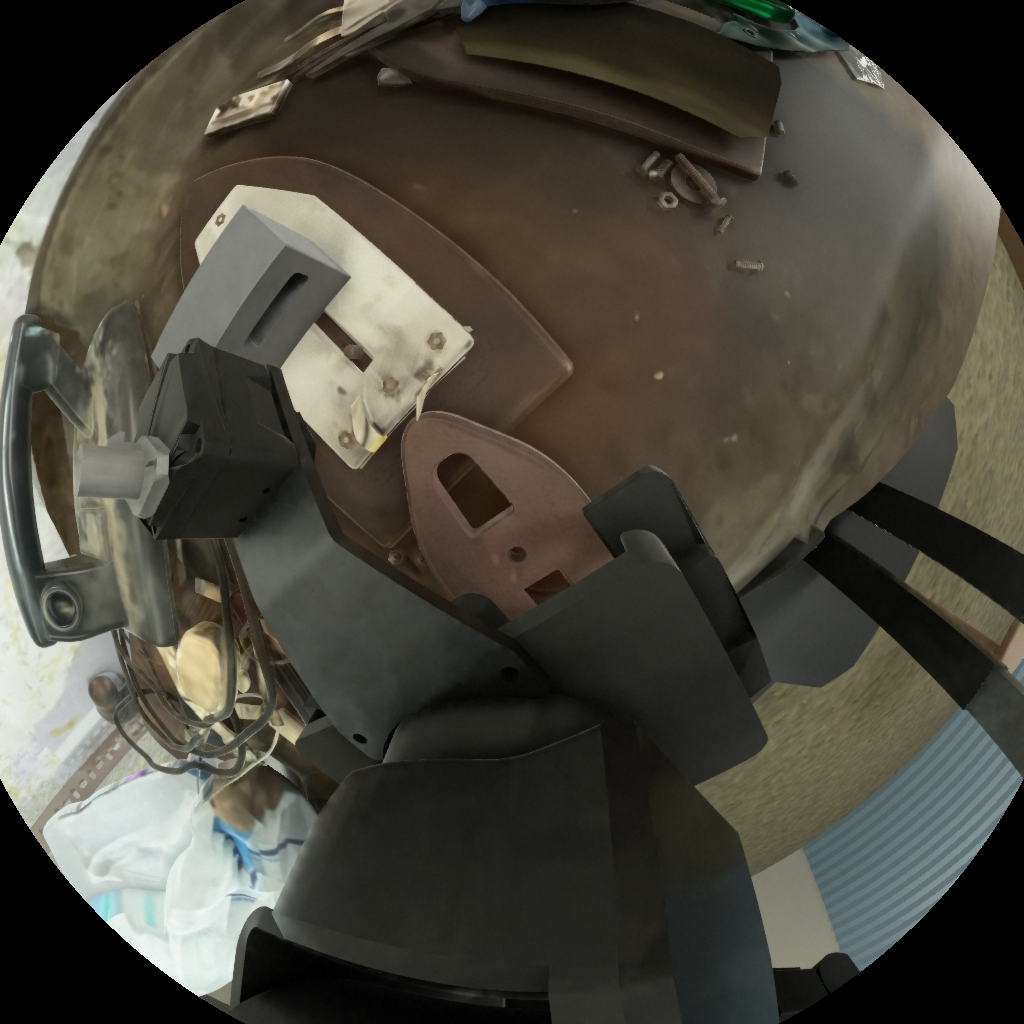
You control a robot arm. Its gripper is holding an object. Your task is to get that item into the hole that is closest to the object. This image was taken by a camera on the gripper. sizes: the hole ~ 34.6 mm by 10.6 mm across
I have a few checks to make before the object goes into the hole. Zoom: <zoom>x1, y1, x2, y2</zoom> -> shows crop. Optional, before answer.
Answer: <zoom>170, 140, 650, 620</zoom>
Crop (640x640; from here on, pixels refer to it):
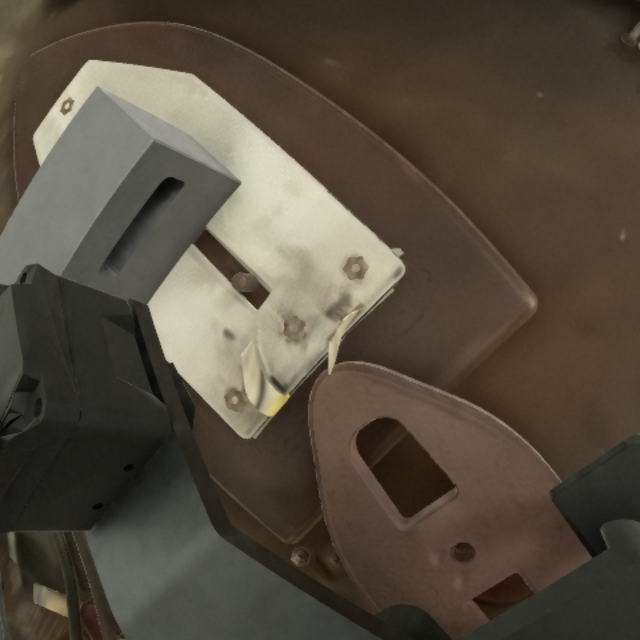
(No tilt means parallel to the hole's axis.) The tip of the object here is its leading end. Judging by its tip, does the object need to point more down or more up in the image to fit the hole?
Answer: down
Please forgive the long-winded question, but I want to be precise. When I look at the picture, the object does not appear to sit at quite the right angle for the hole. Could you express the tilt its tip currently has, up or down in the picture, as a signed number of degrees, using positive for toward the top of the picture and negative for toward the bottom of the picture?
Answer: +7°
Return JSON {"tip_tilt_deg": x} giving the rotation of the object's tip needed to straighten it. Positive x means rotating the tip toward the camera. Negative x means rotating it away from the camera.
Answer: {"tip_tilt_deg": -4}
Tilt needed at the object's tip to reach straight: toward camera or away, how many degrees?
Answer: Away, 4°
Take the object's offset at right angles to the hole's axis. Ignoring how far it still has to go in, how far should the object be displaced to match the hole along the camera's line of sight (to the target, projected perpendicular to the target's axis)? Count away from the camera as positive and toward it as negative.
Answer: -18.7 mm
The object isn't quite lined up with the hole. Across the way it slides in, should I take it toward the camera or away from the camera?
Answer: toward
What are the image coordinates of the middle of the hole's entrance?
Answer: (139, 228)
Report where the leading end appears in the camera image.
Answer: (325, 369)
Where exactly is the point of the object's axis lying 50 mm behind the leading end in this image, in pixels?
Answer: (427, 502)
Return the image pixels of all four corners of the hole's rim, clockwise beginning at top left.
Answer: (166, 175), (186, 182), (117, 276), (95, 275)
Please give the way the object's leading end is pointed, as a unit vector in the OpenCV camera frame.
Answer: [-0.58, -0.77, -0.26]
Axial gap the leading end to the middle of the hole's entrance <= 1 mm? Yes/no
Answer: no
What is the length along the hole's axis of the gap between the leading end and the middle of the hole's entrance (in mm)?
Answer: 66.9 mm
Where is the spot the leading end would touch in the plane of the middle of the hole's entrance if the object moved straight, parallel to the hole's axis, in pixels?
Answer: (183, 226)
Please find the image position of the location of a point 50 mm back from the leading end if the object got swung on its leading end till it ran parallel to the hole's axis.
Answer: (445, 490)
